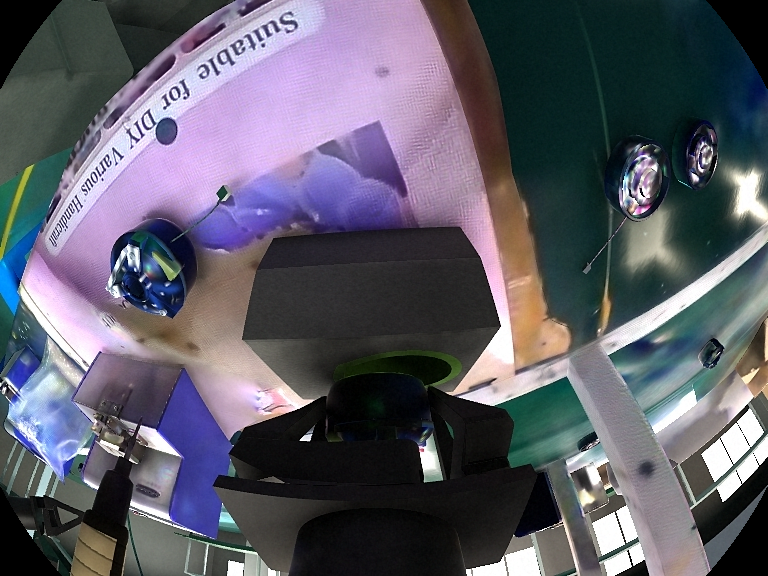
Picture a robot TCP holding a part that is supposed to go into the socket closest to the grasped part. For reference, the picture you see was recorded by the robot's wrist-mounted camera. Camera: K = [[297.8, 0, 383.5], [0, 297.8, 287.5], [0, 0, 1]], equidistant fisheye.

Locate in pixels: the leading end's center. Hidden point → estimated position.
[376, 384]

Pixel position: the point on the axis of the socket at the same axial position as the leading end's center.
[398, 380]

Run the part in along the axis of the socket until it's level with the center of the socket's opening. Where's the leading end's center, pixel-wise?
[376, 380]

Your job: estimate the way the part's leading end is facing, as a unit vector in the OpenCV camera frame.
[-0.06, -0.83, 0.56]

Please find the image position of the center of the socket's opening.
[398, 375]

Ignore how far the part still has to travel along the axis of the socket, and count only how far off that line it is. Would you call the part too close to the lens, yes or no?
No

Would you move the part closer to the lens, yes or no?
Yes

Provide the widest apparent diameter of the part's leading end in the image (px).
90 px

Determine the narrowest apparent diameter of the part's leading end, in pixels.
24 px

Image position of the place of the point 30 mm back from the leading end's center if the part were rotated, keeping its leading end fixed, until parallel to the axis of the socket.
[379, 432]

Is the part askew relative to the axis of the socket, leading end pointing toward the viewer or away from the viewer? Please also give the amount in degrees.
Toward, 1°

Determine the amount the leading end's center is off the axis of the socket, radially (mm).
15 mm
